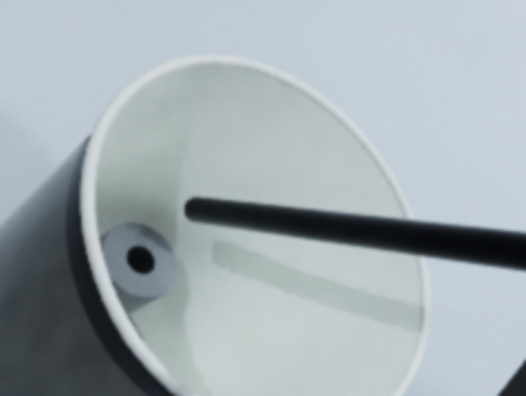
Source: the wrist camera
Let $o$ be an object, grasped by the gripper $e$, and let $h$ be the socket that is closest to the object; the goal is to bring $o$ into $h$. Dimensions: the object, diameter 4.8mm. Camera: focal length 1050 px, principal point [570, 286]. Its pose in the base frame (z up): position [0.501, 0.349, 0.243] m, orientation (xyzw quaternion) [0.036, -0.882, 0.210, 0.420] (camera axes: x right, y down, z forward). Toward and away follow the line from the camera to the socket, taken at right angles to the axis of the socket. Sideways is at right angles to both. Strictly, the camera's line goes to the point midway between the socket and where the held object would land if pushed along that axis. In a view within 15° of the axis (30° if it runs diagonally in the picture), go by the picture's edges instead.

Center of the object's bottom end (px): [196, 209]
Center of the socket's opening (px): [140, 260]
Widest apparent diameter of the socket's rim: 31 px
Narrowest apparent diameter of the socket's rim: 25 px
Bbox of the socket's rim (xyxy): [126, 246, 155, 274]
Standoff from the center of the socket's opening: 29 mm
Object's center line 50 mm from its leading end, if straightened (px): [375, 88]
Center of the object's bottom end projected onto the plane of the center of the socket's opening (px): [115, 265]
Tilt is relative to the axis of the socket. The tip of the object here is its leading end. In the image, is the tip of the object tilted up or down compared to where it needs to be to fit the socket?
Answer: up
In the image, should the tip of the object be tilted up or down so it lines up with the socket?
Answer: down
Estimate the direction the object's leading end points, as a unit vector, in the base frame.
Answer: [-0.05, -0.46, -0.89]
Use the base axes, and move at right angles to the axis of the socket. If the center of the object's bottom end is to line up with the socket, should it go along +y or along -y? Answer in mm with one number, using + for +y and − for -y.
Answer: -3
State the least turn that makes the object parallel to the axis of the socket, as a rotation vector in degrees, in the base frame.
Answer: [28, -3, 0]
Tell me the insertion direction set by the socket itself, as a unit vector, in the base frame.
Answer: [0.00, 0.00, -1.00]
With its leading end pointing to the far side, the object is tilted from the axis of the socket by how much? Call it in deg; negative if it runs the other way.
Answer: 22
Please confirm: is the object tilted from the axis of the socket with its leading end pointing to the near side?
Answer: No
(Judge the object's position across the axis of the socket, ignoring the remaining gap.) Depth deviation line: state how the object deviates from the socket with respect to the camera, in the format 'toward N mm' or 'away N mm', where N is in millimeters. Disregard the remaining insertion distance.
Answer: toward 6 mm
